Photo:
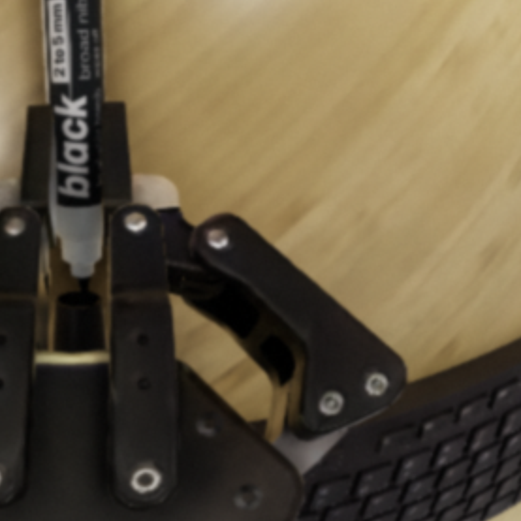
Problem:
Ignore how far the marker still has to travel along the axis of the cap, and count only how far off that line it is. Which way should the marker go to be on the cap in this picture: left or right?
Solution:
left

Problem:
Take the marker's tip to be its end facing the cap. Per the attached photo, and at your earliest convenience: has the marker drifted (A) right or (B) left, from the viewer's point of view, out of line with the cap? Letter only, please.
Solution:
A

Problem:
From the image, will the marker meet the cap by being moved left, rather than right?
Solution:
Yes

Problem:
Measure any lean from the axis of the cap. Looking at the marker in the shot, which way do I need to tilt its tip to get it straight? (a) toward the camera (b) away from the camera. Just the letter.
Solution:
a

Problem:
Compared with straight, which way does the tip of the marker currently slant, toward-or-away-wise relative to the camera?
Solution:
Away from the camera
